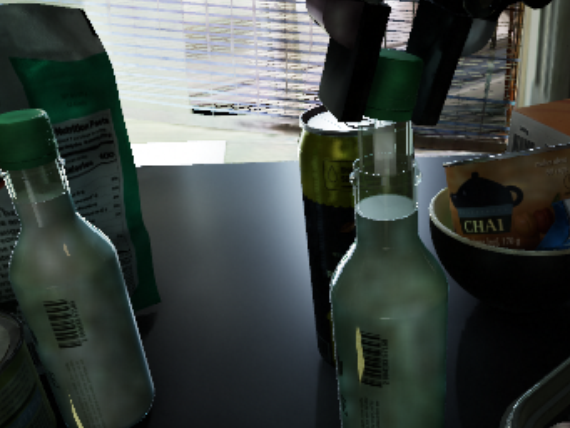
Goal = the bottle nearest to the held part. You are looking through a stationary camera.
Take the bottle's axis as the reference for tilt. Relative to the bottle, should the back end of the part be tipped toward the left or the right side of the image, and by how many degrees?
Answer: Toward the left side, 13 degrees

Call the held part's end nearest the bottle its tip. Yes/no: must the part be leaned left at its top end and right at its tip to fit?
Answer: yes

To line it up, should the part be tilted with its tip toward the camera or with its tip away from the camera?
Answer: Tilt it 3° with its tip away from the camera.

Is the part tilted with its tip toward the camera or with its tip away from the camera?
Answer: It's tilted 3° with its tip toward the camera.

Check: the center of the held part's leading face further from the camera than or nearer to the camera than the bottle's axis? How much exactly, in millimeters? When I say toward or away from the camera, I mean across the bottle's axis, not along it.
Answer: 3.4 mm nearer

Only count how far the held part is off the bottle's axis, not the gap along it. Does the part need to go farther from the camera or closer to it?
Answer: Farther from the camera, by 3.4 mm.

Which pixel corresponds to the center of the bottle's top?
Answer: (384, 124)

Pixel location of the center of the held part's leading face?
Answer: (376, 111)

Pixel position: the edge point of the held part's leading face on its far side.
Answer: (375, 103)

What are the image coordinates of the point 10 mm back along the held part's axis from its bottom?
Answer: (382, 82)

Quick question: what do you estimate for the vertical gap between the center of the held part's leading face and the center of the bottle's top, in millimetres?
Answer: 5.9

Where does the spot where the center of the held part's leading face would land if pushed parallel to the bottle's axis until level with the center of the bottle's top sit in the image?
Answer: (376, 128)

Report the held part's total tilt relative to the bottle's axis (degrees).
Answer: 14
